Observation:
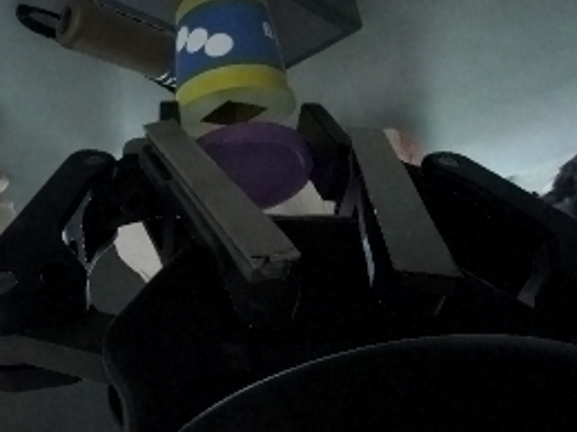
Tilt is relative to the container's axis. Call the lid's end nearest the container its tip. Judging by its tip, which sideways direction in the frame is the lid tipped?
Left
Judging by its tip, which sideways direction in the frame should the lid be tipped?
Right
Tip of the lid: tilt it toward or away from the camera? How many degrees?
Toward, 19°
